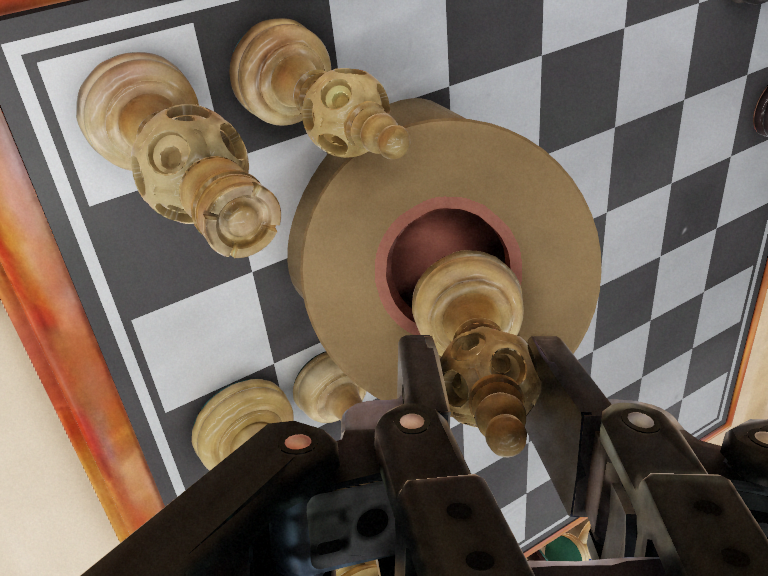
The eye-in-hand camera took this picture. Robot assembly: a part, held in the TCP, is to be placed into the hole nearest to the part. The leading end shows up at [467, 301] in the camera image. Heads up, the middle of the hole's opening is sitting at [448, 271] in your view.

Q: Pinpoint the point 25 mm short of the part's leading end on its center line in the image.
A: [479, 341]
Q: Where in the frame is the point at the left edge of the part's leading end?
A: [411, 303]
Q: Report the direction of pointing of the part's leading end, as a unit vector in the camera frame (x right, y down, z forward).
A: [-0.01, -0.35, 0.94]
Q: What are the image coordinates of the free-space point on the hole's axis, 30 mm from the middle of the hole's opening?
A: [448, 283]
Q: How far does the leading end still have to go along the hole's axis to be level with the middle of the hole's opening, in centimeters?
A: Hard to tell from nearly end-on: about 0.00 to 1.80 cm. A side view would help.
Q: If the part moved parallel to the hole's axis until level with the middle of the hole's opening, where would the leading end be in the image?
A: [466, 299]
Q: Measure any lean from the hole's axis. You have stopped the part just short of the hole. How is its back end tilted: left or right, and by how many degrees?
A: Right, 5°
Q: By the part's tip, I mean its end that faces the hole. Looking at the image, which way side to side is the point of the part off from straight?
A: Left
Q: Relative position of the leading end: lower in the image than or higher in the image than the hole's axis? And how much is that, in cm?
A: 0.75 cm lower
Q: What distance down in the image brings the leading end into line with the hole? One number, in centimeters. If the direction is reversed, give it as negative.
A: -0.75
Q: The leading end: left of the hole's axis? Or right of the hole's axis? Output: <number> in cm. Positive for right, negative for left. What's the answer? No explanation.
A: 0.49
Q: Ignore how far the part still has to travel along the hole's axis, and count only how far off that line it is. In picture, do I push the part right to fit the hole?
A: No
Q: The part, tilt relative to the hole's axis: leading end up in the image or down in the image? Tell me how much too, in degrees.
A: 14° up
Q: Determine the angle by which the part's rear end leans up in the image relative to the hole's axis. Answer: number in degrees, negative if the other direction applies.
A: -14
